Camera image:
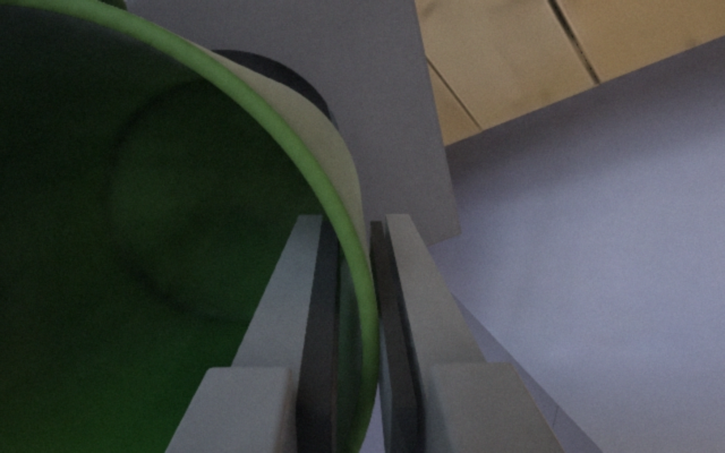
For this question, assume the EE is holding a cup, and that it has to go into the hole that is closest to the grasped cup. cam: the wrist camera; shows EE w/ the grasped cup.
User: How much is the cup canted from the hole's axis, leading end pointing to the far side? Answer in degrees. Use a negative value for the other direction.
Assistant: 12
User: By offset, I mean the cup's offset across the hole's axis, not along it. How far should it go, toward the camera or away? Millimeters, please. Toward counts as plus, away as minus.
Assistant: +0.8 mm
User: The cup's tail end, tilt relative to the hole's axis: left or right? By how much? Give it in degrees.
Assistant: 13° left
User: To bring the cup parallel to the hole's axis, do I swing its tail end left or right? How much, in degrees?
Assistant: 13° right
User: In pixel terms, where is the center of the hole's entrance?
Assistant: (235, 166)
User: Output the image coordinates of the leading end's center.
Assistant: (233, 204)
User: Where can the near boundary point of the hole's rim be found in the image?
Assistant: (246, 51)
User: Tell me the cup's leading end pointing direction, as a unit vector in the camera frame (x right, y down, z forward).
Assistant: [-0.02, -0.24, 0.97]
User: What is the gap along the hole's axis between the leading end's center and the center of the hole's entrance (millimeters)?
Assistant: 30.1
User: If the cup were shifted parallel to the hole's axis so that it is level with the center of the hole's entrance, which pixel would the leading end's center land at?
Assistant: (236, 169)
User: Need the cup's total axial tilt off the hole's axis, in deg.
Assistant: 18
